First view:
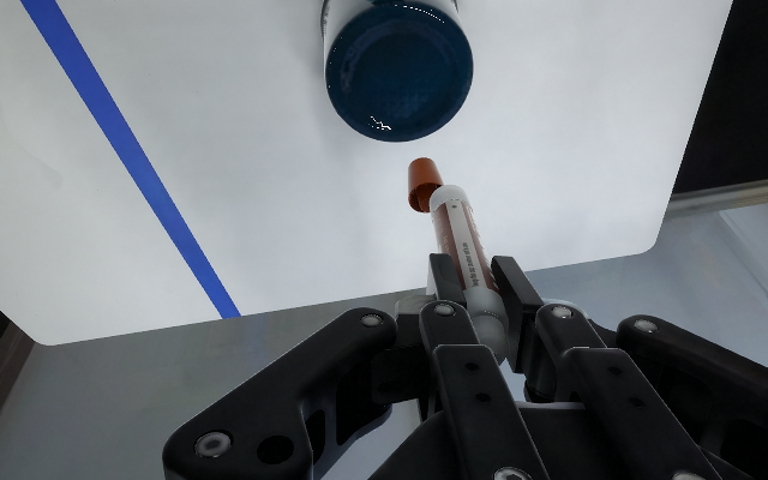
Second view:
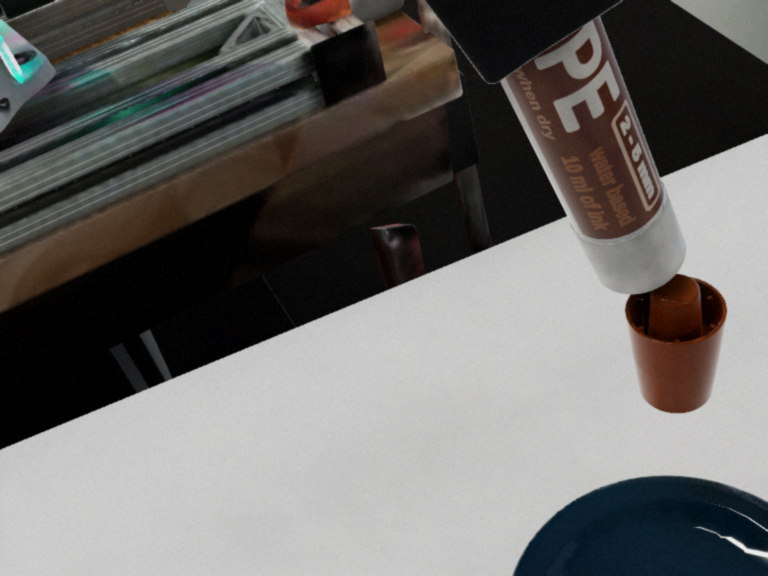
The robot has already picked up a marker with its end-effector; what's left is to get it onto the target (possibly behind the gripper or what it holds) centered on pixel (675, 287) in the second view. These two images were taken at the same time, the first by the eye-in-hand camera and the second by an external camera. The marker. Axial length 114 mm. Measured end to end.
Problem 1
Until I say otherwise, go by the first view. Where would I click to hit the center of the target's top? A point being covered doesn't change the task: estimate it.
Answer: (429, 206)
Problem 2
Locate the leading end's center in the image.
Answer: (448, 202)
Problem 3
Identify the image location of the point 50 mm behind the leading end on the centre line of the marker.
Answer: (463, 258)
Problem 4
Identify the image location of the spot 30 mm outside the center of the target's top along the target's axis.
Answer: (439, 252)
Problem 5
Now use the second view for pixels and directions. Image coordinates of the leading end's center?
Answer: (639, 256)
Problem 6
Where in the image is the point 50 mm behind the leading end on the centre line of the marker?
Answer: (556, 67)
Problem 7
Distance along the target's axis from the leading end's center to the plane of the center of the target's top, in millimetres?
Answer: 2.4 mm
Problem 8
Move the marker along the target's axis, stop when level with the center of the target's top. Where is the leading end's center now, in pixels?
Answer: (639, 265)
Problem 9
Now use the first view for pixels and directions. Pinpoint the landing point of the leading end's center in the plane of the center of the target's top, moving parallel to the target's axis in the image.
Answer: (447, 199)
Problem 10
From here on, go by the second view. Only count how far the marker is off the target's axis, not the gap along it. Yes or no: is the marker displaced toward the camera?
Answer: No
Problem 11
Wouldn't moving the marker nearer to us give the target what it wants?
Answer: Yes
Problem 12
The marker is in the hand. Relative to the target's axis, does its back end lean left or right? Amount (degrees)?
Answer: left, 13°
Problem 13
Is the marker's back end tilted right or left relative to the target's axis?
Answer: left
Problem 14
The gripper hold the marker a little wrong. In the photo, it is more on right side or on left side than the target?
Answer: Left side
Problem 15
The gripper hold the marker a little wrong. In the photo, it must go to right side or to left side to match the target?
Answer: Right side
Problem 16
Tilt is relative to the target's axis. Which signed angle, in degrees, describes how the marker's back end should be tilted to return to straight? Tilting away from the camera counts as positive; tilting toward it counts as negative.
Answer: +10°
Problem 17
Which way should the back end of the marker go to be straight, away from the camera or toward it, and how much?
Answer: Away from the camera, 10 degrees.
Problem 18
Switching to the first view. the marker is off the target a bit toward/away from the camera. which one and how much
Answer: toward, 1.6 mm
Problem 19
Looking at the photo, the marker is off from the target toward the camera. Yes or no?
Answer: Yes
